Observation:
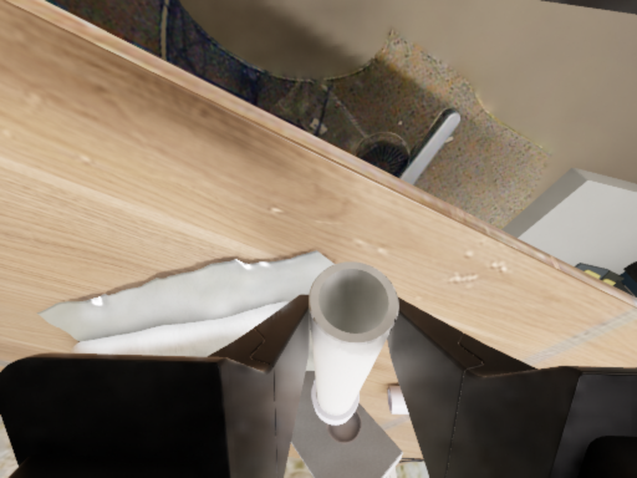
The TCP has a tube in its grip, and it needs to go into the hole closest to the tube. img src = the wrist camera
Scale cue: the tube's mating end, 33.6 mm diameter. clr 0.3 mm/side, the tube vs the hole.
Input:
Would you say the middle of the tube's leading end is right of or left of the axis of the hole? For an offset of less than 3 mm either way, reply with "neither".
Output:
Left

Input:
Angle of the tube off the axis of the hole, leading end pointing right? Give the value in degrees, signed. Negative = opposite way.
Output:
-3

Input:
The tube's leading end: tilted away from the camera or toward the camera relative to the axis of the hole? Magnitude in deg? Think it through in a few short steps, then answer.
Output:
Leading end at (334, 399)
50 mm back along its center line: (336, 387)
If it were straight, that would be at (329, 371)
The difference has a component of 15.9 px toward the camera
At about 1.56 px/mm, that's 15.9 / 1.56 = 10.2 mm
Its tail end leans asin(10.2 / 50) = 12° that way, so its leading end points away from the camera
=> Away, 12 degrees

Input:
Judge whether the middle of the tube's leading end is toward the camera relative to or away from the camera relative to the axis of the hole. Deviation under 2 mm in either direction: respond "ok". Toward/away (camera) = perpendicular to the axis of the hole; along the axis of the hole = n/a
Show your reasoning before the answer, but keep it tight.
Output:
Leading end at (334, 399), hole at (343, 422)
Gap along the axis ≈ 97.8 mm
Pushed straight in, it lands at (341, 436)
Its miss has a component of 13.0 px toward the camera
Scale that way ≈ 1.13 px/mm
Offset = 13.0 / 1.13 = 11.5 mm
=> Toward

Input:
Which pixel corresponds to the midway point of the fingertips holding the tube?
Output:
(343, 309)

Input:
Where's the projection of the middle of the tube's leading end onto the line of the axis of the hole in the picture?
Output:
(338, 383)
